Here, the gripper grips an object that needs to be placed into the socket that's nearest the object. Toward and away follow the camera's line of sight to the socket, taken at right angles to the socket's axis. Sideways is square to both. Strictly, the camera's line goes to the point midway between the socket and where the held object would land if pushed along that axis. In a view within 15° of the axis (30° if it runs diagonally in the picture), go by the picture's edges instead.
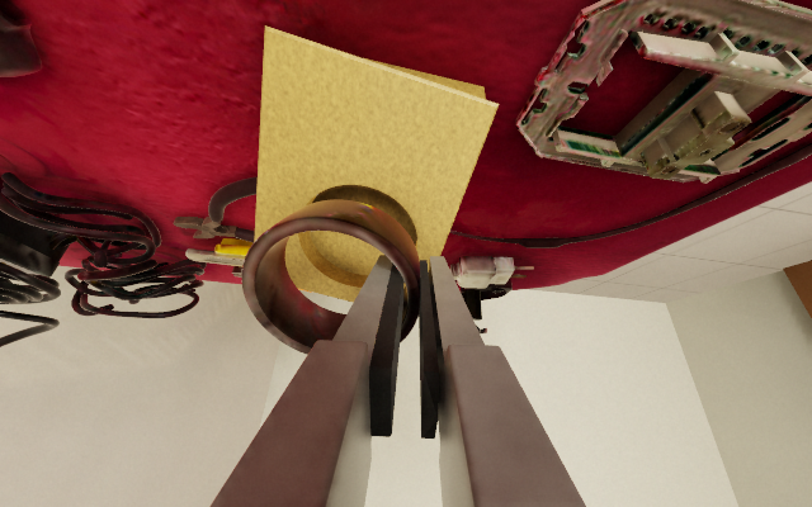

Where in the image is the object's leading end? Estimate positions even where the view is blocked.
(346, 266)
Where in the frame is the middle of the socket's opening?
(357, 240)
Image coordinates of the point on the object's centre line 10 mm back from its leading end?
(338, 283)
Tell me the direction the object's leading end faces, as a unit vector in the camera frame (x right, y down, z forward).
[0.03, -0.40, 0.92]
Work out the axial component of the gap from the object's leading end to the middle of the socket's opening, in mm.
25.0
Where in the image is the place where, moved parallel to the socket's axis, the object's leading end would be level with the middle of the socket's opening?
(361, 235)
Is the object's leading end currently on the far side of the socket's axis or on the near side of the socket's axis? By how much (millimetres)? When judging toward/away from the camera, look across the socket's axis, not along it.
2.7 mm to the near side
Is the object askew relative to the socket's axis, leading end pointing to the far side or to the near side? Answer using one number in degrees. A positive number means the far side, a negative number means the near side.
2.7
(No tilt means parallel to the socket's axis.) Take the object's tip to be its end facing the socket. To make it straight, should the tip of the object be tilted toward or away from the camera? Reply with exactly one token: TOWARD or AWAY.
TOWARD
